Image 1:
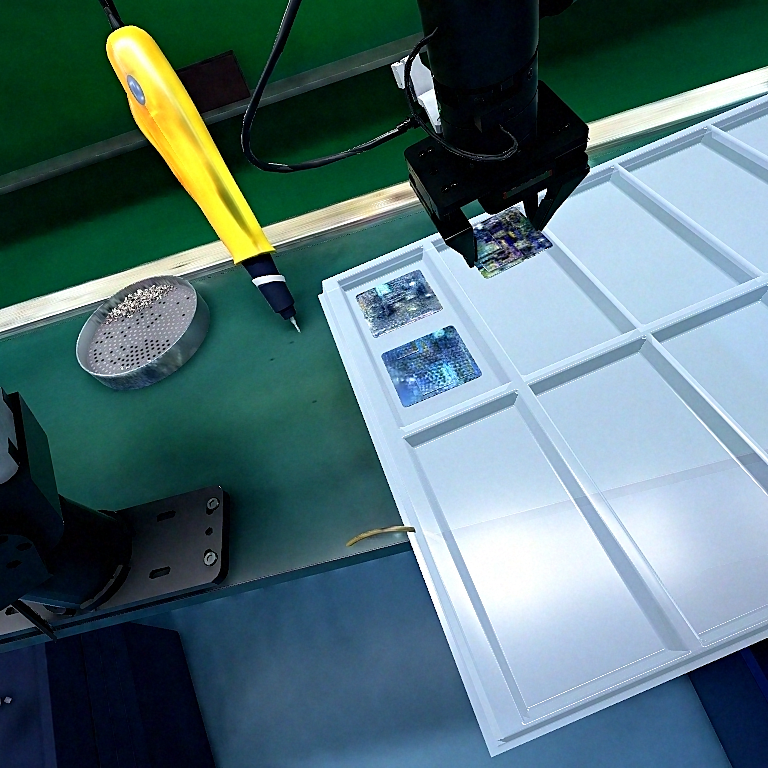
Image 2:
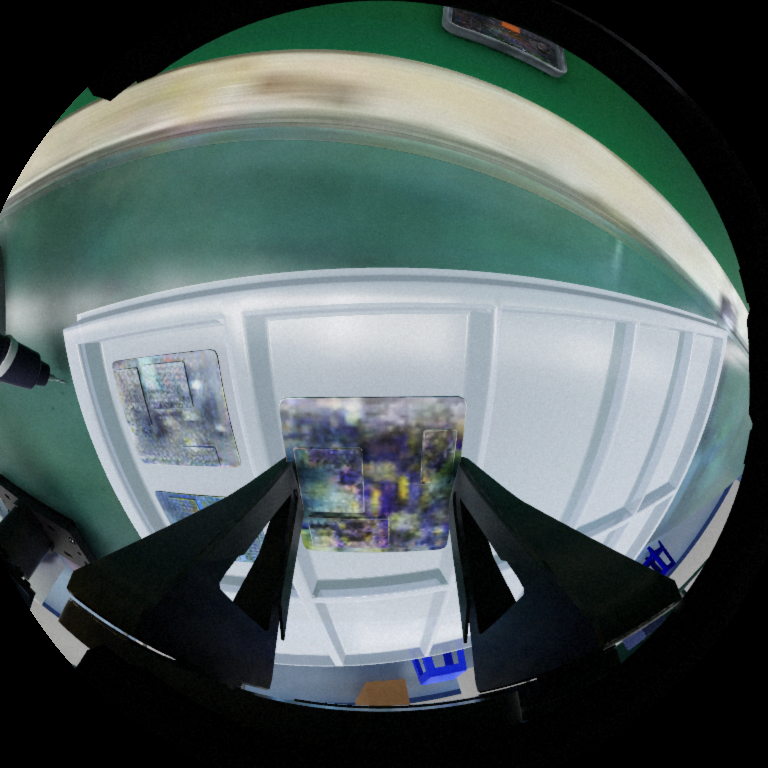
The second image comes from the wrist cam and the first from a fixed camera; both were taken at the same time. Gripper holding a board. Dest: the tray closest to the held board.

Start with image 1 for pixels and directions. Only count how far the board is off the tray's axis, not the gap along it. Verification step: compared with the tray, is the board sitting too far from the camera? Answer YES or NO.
YES
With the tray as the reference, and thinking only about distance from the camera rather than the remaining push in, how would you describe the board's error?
Further from the camera than the target
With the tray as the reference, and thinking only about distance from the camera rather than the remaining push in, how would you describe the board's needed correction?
Closer to the camera
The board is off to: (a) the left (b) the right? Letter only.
a
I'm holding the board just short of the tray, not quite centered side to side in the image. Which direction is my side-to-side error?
Leftward.
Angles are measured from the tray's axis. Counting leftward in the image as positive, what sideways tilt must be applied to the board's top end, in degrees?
-6.9°
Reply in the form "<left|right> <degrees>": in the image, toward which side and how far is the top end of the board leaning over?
left 6.9
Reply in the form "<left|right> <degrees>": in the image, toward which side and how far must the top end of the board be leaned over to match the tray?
right 6.9
